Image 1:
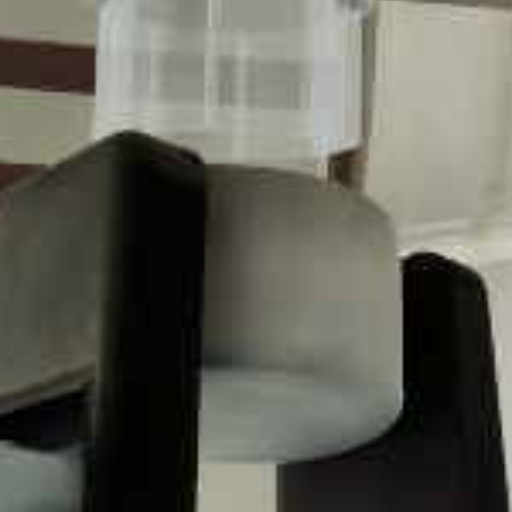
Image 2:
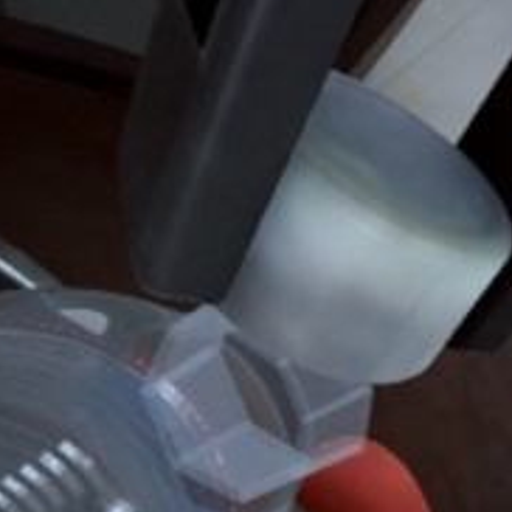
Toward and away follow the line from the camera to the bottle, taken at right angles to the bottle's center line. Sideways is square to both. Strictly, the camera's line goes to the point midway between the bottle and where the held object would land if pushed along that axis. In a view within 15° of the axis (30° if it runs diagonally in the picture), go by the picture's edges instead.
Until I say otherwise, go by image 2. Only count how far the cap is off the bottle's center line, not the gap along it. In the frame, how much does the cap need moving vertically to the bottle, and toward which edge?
7.6 mm, toward the bottom edge
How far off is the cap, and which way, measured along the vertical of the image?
7.6 mm toward the top
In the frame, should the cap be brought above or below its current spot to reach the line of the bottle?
Below
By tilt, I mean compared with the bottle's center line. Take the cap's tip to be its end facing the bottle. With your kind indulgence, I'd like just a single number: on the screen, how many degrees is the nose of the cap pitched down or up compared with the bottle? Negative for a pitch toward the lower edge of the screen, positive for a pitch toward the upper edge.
-21.4°
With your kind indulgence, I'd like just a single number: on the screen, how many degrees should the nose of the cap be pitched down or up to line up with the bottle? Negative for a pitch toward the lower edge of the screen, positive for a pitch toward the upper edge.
+21.4°
